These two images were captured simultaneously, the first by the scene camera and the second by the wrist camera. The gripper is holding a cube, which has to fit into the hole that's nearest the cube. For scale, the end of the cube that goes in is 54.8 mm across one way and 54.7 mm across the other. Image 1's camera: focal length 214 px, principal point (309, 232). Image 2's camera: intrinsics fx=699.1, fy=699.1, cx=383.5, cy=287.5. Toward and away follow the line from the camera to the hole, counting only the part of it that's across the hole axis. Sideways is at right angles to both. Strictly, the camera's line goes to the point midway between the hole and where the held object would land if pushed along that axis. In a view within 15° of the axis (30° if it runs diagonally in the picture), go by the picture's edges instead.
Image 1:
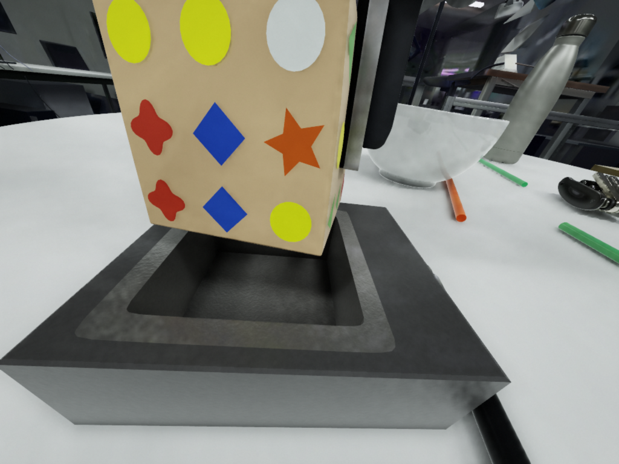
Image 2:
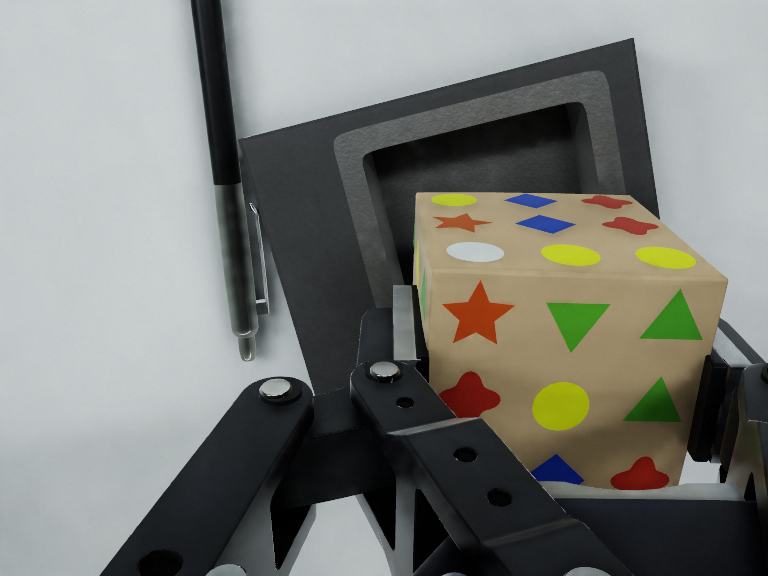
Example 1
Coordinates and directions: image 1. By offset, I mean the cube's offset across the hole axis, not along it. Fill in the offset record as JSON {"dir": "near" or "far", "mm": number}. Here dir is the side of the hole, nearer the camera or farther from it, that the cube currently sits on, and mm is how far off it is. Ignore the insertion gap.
{"dir": "far", "mm": 14.4}
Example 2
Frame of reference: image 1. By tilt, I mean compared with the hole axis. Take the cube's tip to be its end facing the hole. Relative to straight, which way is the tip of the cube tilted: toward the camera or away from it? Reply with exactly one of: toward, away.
toward
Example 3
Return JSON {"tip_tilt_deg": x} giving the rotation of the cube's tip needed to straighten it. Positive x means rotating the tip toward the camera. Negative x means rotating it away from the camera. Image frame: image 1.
{"tip_tilt_deg": -8}
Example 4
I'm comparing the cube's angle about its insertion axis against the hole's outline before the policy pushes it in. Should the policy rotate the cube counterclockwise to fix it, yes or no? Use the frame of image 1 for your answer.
Yes.
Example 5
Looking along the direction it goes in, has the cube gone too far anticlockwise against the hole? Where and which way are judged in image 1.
No
